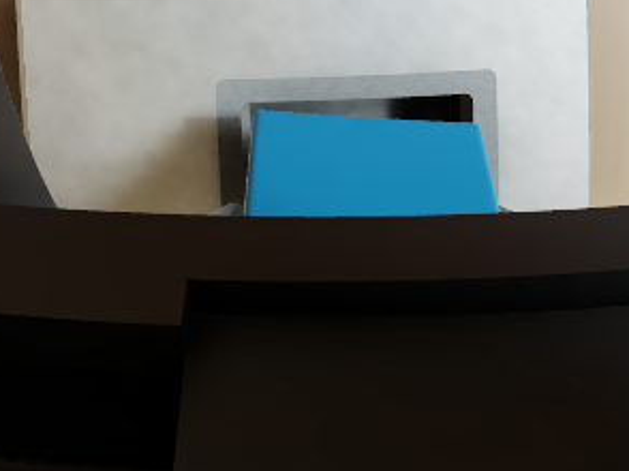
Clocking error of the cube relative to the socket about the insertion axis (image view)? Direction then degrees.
CW 7 deg

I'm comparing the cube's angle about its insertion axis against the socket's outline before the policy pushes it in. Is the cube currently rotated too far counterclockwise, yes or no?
No.

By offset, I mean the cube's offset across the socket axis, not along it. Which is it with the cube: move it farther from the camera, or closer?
Move it farther from the camera, 3.0 mm.

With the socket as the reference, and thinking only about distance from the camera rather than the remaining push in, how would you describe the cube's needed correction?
Further from the camera

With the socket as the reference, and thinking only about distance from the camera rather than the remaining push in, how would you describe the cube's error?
Closer to the camera than the target

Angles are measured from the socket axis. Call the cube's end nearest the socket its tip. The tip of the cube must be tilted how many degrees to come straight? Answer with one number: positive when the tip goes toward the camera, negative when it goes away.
-17°
